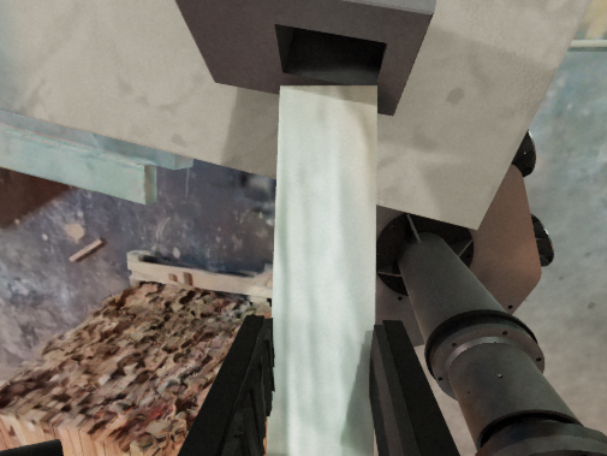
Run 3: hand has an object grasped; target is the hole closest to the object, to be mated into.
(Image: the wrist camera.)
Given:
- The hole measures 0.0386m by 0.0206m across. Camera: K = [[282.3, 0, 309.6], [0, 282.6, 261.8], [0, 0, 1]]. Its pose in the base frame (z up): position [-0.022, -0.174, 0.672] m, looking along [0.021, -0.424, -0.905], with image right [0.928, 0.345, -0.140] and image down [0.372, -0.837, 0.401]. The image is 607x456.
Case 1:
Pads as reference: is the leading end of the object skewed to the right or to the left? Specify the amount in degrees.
0 degrees
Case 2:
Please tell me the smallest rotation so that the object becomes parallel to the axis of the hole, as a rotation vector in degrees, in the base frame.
[-2, -7, -10]
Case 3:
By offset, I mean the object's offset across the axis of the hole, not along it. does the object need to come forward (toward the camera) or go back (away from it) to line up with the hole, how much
forward, 16 mm
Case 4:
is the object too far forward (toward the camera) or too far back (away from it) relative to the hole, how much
too far back, 16 mm
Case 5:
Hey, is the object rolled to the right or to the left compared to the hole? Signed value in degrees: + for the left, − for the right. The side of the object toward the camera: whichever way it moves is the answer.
0
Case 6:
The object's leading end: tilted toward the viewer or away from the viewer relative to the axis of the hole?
toward
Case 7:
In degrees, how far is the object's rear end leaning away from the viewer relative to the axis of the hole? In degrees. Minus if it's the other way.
2
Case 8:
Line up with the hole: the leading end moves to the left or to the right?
left
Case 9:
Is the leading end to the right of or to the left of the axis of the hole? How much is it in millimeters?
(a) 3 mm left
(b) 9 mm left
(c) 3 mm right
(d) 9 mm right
c
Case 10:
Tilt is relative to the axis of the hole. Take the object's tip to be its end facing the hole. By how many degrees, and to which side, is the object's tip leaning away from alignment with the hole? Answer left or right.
12 degrees, left
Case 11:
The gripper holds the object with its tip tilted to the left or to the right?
The tip is tilted to the left.
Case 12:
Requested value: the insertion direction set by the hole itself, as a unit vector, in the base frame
[-0.14, 0.84, -0.53]
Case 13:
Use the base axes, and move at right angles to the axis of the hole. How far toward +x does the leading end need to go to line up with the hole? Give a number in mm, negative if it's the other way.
-3
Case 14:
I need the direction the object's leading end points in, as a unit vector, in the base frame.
[-0.34, 0.81, -0.47]
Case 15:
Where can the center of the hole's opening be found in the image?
(329, 59)
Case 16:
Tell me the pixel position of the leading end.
(327, 101)
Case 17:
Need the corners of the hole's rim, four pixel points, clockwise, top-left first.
(274, 23), (387, 43), (375, 89), (282, 72)
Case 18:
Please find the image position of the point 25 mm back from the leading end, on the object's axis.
(326, 159)
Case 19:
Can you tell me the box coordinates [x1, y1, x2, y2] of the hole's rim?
[274, 23, 387, 89]
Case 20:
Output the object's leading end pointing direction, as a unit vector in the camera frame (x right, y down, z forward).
[0.03, -1.00, 0.07]
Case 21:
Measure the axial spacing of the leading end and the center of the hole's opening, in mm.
4
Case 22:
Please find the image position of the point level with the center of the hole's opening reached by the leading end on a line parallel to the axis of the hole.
(330, 92)
